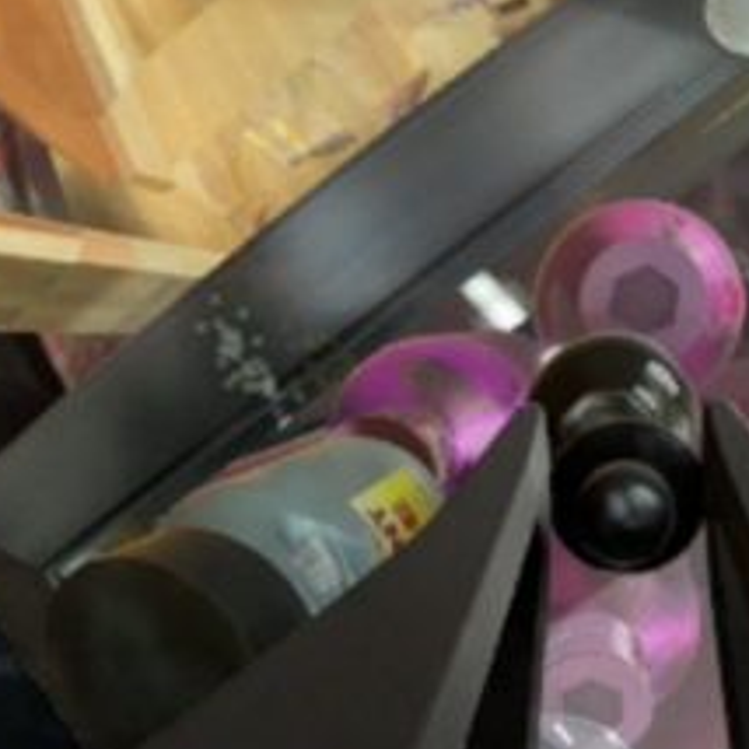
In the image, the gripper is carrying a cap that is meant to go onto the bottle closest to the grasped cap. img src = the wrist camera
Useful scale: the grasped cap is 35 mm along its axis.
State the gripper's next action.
Swing the cap's back end 6° down in the image, pivoting on its leading end. Move the cap 3.6 mm left and 4.1 mm up in the image. Then guide it straight on.
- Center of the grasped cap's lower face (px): [627, 489]
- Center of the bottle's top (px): [606, 442]
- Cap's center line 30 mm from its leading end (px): [624, 517]
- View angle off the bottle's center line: 9°
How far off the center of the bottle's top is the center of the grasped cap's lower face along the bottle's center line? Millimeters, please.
Hard to tell from nearly end-on: about 9 to 25 mm. A side view would settle it.
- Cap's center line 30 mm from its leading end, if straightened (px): [626, 544]
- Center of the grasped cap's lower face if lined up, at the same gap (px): [603, 462]
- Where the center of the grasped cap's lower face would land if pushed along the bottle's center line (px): [627, 465]
